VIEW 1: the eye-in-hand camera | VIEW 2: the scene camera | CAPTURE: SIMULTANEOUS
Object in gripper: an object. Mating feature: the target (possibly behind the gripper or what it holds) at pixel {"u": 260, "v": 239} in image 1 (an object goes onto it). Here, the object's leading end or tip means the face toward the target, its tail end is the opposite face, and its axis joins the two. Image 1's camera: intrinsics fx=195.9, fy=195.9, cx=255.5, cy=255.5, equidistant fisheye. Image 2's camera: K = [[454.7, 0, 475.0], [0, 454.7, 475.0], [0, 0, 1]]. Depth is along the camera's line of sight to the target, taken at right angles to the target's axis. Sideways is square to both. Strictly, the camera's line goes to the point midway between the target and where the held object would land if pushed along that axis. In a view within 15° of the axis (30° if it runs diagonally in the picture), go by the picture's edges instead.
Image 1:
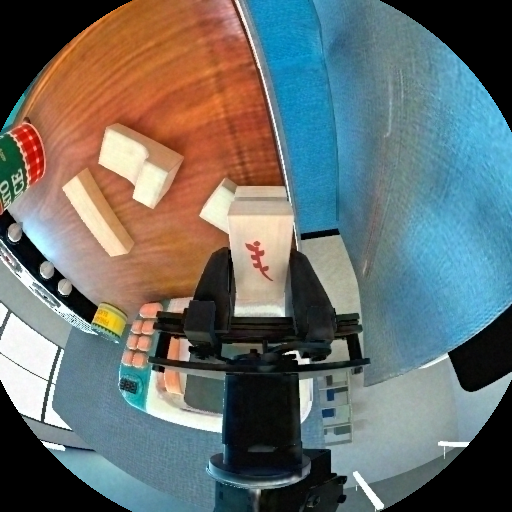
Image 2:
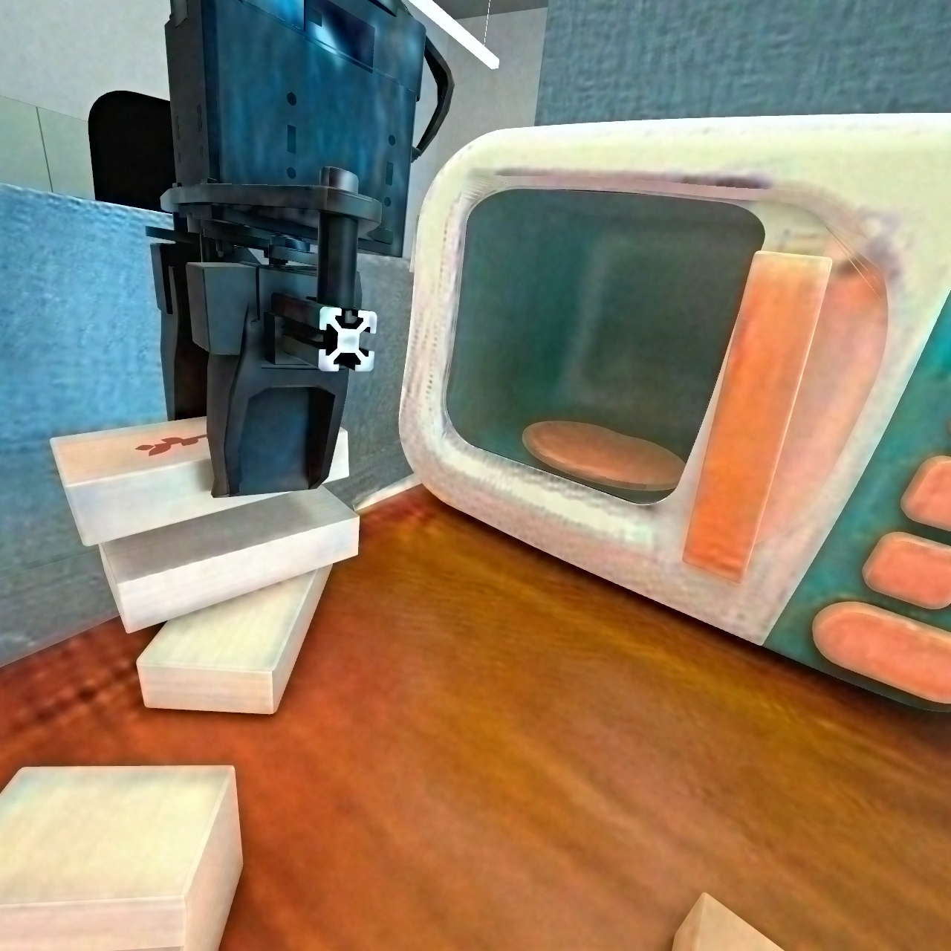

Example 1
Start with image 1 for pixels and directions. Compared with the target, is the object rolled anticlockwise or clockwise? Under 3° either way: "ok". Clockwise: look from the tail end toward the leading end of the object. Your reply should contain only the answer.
ok

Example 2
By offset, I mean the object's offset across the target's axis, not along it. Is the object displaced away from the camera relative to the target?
No

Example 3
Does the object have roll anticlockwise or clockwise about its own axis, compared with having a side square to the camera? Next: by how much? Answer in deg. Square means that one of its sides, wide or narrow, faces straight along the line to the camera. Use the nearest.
0°

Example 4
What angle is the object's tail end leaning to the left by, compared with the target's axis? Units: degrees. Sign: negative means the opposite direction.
-1

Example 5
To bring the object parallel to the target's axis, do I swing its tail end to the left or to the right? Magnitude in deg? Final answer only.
1° left

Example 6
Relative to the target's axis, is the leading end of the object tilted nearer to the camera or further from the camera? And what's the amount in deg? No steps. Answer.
4° further

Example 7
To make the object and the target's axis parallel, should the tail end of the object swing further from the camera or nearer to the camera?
further
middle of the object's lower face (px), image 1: (260, 248)
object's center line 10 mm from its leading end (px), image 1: (260, 260)
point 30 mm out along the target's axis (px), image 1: (259, 276)
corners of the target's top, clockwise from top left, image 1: (233, 197), (288, 197), (280, 270), (241, 269)
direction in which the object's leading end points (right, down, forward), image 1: [0.02, -0.67, 0.74]
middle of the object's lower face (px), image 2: (220, 483)
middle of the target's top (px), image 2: (238, 519)
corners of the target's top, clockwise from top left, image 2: (92, 522), (316, 479), (361, 517), (114, 584)
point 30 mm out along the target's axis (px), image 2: (232, 419)
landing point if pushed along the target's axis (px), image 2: (223, 522)
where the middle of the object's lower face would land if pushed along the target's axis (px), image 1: (261, 234)
